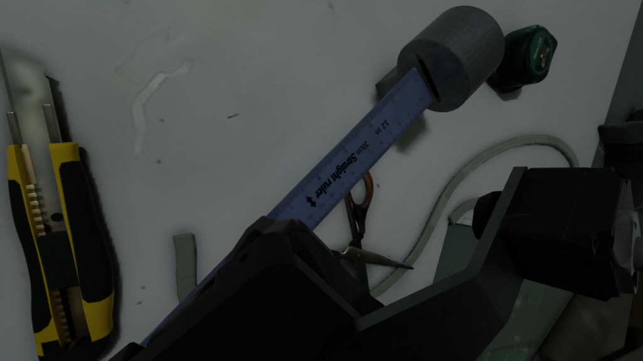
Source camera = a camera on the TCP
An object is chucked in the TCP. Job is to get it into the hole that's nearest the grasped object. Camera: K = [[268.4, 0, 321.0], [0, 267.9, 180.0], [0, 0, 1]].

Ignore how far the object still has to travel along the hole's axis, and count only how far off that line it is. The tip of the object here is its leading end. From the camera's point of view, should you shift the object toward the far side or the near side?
The near side

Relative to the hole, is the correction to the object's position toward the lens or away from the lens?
Toward the lens

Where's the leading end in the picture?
(424, 83)

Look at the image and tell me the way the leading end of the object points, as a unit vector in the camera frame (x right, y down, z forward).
[0.68, -0.71, 0.19]

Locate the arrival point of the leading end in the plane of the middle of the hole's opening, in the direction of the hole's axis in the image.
(428, 80)

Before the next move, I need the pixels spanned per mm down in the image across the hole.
1.4

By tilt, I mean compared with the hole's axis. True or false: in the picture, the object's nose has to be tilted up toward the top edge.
False

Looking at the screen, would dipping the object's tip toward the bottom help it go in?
Yes

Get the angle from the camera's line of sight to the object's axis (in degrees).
51

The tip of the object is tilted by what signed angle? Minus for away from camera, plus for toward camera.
+2°

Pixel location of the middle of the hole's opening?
(429, 79)

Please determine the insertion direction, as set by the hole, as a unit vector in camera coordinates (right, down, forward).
[0.71, -0.67, 0.22]

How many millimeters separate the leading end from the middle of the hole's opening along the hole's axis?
4 mm

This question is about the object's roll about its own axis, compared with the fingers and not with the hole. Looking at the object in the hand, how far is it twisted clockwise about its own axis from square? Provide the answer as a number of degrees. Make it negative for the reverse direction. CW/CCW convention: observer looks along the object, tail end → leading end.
-1
